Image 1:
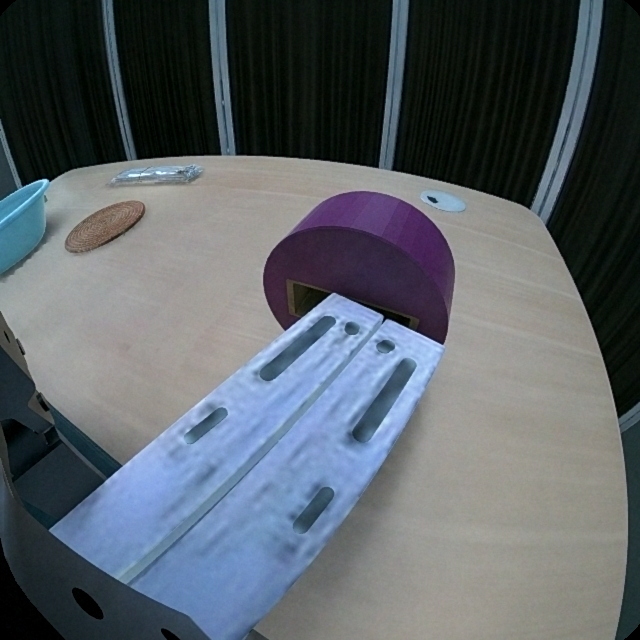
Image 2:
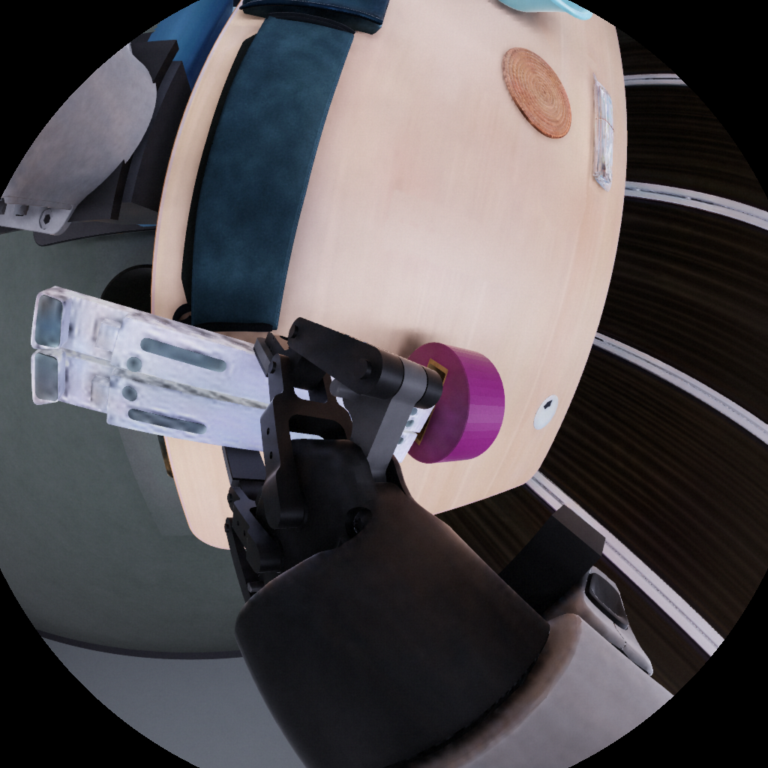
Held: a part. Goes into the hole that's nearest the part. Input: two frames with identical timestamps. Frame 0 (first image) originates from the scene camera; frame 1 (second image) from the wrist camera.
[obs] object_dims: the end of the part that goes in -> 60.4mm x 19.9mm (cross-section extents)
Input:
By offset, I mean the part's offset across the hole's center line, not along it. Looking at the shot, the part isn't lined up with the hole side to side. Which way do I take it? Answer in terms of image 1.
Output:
Left
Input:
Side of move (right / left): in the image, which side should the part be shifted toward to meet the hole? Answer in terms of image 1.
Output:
Left
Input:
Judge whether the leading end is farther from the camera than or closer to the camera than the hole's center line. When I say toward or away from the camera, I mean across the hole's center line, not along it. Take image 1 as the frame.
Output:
closer
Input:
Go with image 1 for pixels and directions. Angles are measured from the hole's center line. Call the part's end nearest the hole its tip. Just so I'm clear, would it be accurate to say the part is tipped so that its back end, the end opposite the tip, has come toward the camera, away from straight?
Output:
Yes
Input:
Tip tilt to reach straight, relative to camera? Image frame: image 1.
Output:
6° toward the camera.
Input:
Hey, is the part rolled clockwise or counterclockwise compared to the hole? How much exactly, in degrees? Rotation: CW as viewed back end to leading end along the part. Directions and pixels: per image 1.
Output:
1° clockwise
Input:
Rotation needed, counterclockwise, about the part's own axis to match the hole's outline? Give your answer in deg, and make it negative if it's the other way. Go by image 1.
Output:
+1
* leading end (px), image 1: (384, 332)
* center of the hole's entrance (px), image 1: (348, 316)
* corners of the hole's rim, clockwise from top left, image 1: (292, 282), (411, 318), (401, 349), (295, 314)
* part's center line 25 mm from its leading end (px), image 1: (358, 363)
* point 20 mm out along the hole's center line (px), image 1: (334, 342)
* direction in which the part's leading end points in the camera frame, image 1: [0.57, -0.50, 0.65]
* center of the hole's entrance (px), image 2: (425, 402)
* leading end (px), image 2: (411, 428)
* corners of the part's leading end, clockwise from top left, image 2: (421, 393), (436, 404), (401, 463), (389, 450)
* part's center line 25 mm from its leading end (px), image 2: (391, 425)
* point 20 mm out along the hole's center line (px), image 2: (406, 401)
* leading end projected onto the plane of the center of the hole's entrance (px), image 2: (422, 428)
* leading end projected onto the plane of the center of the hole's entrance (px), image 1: (389, 317)
